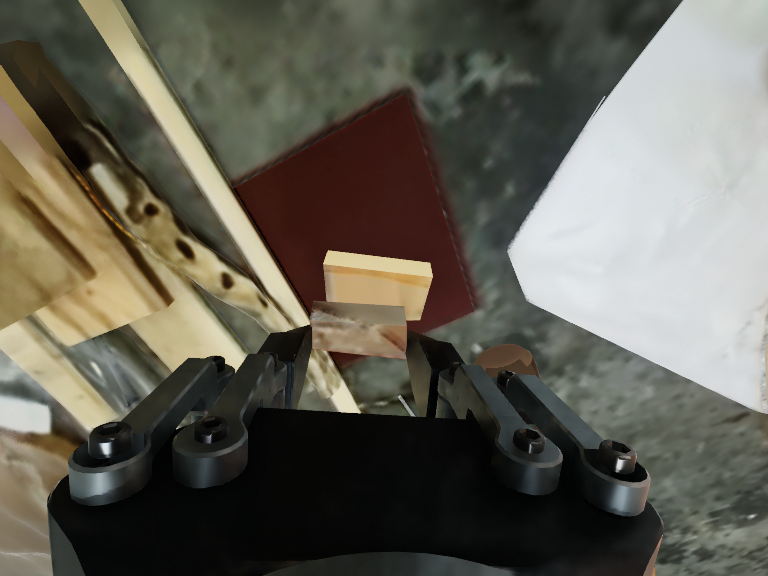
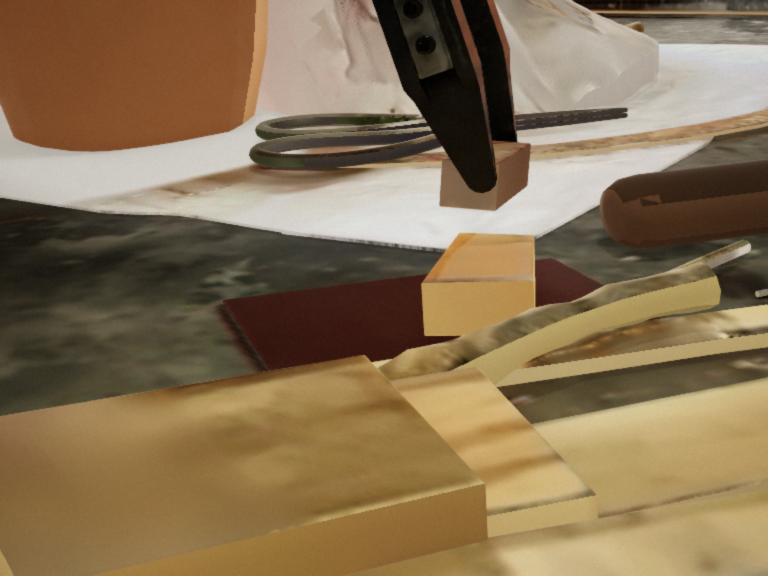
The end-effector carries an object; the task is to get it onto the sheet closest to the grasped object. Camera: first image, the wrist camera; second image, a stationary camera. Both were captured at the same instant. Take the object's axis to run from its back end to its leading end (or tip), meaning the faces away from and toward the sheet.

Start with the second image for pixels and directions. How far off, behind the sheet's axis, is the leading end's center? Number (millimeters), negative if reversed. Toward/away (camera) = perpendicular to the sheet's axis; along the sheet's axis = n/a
-2.5

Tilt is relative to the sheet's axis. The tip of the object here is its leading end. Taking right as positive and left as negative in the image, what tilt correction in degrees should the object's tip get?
6.3°

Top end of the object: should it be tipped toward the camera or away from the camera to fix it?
toward

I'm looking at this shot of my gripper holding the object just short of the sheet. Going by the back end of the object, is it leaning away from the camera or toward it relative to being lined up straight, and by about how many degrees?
Away from the camera, 2.7°
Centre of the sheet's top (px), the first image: (367,255)
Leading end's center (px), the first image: (360,320)
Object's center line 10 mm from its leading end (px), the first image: (360,335)
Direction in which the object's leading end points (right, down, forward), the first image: [-0.04, -0.57, 0.82]
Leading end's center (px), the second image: (485,196)
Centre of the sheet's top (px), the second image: (441,315)
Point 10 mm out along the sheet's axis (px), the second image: (440,284)
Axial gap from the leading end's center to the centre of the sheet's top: 37.6 mm
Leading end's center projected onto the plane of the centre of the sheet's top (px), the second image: (490,316)
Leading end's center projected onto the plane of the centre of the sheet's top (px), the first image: (365,281)

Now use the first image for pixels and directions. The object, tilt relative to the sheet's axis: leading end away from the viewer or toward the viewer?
Toward

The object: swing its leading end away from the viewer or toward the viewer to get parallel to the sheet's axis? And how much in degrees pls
Away, 5.5°
